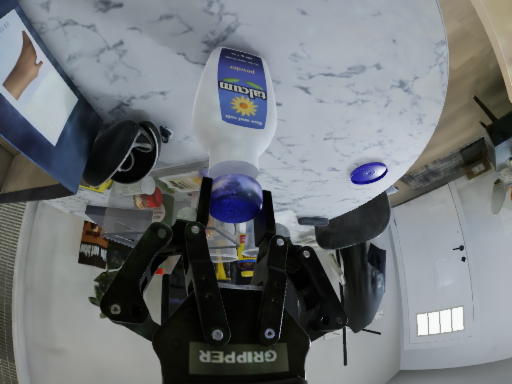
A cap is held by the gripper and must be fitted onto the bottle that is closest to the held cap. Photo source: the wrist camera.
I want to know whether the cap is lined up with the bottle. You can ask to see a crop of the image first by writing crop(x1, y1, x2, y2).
crop(190, 130, 290, 230)
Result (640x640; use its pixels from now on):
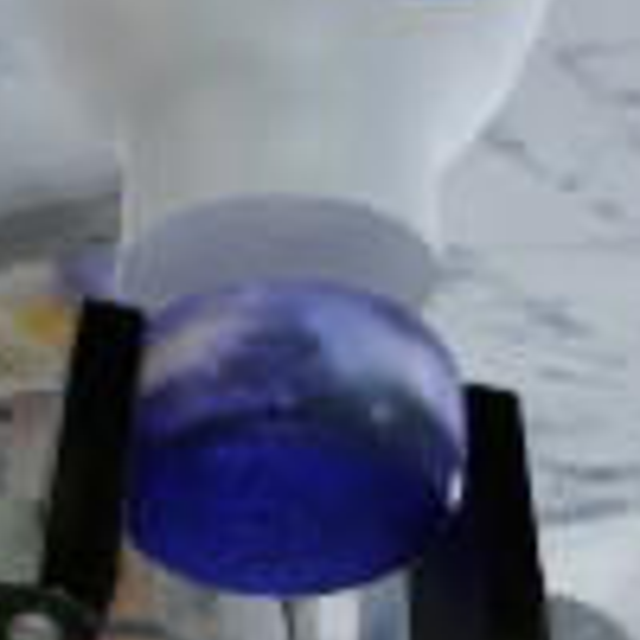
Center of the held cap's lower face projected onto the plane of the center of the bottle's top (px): (285, 314)
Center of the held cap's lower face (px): (285, 396)
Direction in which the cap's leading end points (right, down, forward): [-0.04, -0.78, 0.62]
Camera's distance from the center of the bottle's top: 16.6 cm
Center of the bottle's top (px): (279, 283)
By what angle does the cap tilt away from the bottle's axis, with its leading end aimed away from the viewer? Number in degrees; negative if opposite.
14
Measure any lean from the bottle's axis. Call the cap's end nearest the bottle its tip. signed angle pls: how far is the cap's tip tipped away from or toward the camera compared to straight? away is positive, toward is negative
+14°
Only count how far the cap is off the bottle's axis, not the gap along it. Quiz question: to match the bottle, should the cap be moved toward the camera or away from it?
Toward it
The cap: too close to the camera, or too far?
Too far
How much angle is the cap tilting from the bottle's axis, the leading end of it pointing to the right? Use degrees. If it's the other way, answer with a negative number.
1
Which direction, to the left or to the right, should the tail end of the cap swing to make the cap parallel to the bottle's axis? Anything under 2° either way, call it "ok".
ok
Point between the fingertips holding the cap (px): (284, 386)
